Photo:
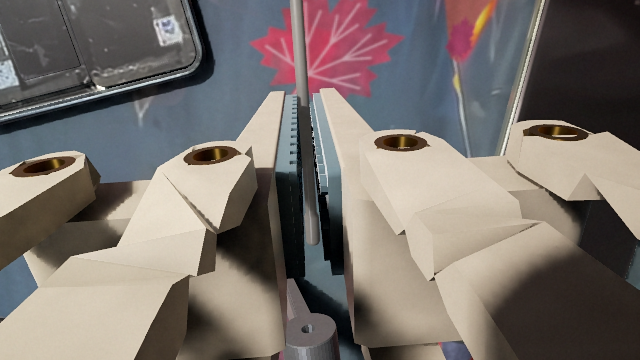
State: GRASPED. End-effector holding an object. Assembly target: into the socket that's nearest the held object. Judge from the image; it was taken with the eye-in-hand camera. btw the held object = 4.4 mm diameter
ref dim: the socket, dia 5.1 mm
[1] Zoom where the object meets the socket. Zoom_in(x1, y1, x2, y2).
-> zoom_in(220, 100, 480, 360)
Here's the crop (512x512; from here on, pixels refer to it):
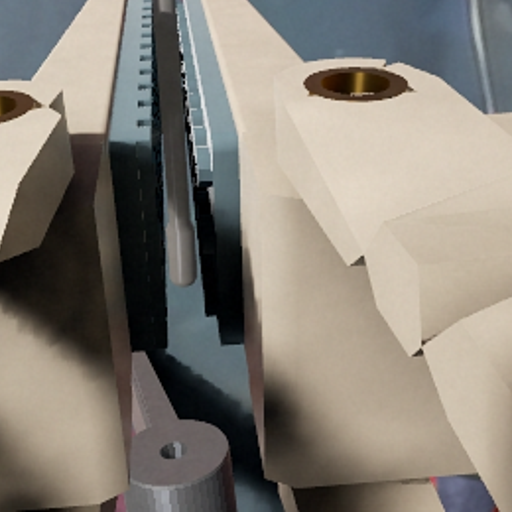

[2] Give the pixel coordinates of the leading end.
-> (184, 281)

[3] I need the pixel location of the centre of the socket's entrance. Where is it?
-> (173, 450)

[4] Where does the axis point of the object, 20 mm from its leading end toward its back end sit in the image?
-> (175, 159)

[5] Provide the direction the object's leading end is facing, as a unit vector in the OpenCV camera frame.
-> [0.06, 0.96, 0.28]

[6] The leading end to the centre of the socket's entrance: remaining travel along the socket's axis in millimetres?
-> 35.2 mm

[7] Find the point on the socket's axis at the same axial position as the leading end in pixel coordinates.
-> (147, 264)

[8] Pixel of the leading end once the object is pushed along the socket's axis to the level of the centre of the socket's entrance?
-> (210, 481)

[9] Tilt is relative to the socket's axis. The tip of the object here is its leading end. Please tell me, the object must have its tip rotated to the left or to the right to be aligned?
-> To the right.

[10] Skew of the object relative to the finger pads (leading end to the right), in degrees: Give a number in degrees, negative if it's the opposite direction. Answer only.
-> 0

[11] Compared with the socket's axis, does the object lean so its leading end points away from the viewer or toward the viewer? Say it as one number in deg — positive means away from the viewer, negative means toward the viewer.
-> 5

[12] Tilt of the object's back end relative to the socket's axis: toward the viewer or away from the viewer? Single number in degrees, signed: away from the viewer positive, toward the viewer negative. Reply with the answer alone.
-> -5

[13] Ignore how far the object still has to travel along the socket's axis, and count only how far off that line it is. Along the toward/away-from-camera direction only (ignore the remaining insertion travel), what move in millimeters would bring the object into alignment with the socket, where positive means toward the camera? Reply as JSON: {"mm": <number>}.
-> {"mm": -10.4}
